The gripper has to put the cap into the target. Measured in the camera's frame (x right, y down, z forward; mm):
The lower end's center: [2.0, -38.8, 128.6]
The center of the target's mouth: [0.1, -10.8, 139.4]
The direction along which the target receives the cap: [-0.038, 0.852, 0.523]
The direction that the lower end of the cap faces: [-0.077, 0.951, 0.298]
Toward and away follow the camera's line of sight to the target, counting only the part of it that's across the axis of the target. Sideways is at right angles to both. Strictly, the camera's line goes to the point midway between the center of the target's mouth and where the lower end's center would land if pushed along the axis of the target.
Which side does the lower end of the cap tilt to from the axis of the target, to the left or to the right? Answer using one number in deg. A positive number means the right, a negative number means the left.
-2

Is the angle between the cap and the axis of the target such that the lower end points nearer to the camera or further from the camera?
Nearer

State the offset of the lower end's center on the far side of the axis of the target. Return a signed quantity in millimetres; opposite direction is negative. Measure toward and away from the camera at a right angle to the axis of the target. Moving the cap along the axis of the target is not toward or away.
+5.5

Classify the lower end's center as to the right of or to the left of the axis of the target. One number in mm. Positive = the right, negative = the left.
+0.7
